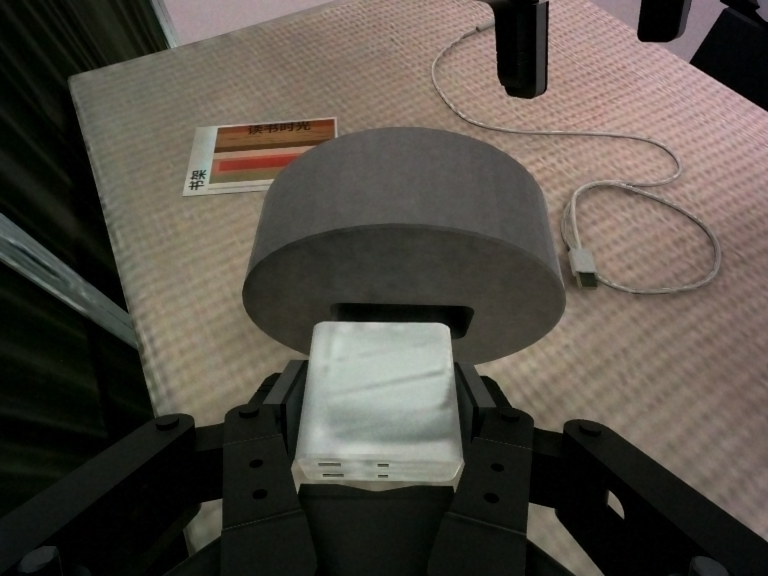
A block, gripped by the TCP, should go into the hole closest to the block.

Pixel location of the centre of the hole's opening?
(400, 322)
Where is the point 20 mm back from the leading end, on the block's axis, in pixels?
(380, 385)
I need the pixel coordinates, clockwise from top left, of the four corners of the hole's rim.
(327, 302), (476, 306), (463, 339), (337, 336)
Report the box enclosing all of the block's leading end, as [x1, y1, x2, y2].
[312, 319, 451, 357]
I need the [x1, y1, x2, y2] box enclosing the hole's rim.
[327, 302, 476, 339]
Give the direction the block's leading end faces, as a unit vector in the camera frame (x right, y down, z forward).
[0.01, -0.78, 0.63]
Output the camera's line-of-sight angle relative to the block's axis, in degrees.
58°
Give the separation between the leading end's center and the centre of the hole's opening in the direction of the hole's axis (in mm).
9 mm
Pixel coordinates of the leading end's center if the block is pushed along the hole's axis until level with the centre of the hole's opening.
(382, 318)
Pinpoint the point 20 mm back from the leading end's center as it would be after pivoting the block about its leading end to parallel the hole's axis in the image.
(379, 388)
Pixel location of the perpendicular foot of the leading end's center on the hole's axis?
(400, 343)
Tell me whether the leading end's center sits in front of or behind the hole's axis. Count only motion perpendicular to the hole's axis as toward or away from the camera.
in front
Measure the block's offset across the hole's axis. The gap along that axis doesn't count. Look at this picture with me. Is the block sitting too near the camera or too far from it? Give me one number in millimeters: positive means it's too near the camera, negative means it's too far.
+3 mm
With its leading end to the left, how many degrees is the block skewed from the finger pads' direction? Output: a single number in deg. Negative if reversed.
0
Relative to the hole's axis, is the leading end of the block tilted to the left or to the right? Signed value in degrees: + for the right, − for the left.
-1
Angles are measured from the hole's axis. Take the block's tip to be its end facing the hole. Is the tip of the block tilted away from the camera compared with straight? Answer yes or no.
yes
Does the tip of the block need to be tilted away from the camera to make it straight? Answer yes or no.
no
